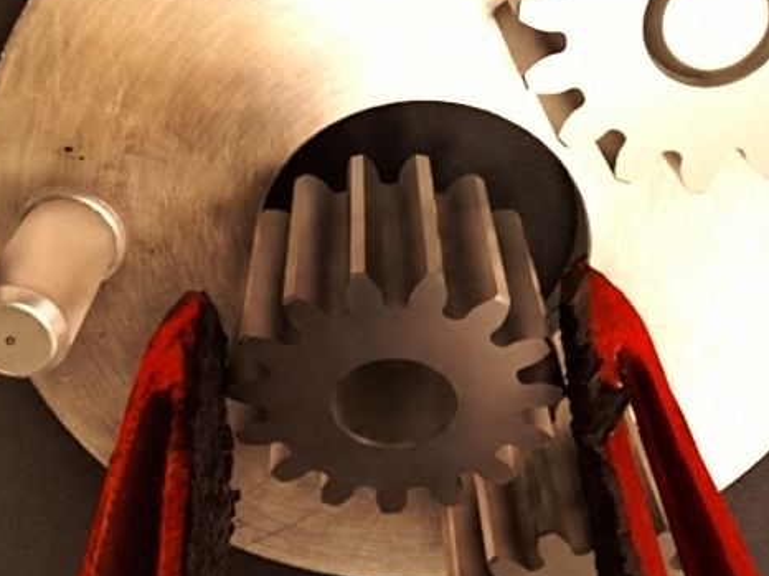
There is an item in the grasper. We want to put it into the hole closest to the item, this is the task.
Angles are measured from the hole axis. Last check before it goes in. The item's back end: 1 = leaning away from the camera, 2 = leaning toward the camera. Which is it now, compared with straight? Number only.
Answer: 1

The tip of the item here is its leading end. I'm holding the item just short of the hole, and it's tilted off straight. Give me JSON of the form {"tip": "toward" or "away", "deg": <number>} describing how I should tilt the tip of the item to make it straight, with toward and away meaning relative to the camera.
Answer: {"tip": "away", "deg": 7}

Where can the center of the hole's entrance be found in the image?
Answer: x=420, y=254

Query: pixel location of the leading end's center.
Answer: x=387, y=270

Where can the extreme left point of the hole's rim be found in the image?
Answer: x=256, y=264

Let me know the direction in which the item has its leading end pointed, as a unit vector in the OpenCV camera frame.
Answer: [0.03, -0.48, 0.88]

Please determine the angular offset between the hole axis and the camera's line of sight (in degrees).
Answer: 32

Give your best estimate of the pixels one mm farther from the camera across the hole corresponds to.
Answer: 5.6

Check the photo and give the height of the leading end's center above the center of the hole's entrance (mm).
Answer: 3.9

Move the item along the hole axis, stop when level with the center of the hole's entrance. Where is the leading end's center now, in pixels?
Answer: x=386, y=256
